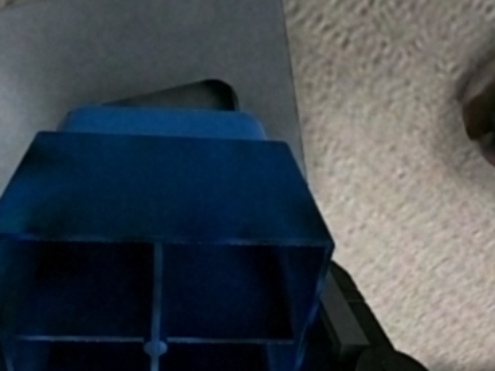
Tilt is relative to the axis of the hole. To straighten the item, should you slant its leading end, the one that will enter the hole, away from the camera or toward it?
away
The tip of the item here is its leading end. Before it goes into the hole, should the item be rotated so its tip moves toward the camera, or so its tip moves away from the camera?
It should be rotated so its tip moves away from the camera.
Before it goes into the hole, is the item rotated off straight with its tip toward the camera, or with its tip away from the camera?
It's rotated with its tip toward the camera.
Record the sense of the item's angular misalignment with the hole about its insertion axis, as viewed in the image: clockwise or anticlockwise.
clockwise
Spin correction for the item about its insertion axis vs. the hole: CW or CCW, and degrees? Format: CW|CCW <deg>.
CCW 16
